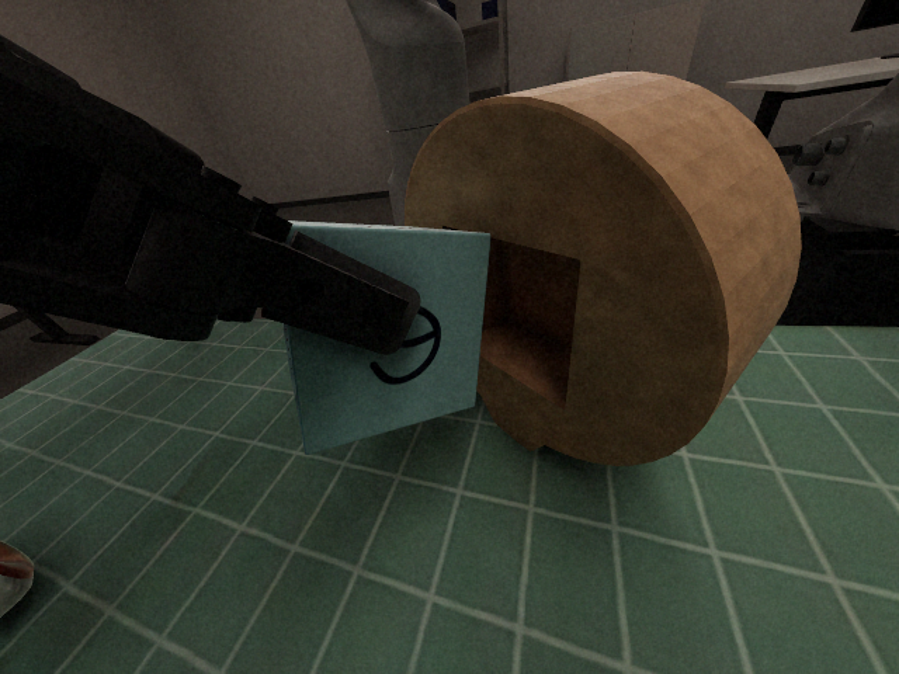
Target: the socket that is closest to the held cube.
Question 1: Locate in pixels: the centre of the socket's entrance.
(502, 316)

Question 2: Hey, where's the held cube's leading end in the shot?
(440, 307)

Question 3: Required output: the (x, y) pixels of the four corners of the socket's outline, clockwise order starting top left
(442, 225), (580, 259), (564, 410), (462, 344)

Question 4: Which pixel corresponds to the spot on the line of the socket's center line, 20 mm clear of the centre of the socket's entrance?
(469, 337)

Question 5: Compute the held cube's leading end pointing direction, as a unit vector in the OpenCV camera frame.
[0.87, -0.13, 0.48]

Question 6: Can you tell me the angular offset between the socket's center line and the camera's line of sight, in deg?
55.0

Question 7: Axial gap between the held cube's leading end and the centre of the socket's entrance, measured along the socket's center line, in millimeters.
15.4 mm

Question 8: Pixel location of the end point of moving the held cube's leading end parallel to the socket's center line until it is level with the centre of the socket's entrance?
(465, 293)

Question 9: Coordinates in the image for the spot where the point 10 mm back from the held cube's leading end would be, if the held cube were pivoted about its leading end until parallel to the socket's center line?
(423, 316)

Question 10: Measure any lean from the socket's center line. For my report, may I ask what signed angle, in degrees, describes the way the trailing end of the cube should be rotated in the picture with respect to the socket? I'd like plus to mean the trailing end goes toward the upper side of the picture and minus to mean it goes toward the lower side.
-20.4°

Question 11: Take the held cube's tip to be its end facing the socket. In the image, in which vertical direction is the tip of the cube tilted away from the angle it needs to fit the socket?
Down

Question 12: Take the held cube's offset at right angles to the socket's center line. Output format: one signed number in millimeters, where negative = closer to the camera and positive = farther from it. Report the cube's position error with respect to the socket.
17.6

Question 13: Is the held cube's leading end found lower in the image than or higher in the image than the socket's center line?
higher

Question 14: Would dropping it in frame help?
Yes

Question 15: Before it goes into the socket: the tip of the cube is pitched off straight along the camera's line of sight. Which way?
Away from the lens

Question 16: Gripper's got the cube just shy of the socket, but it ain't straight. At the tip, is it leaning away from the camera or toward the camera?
Away

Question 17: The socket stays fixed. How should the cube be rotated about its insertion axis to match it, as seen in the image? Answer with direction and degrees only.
clockwise 7.6 degrees

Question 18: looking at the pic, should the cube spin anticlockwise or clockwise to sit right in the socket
clockwise
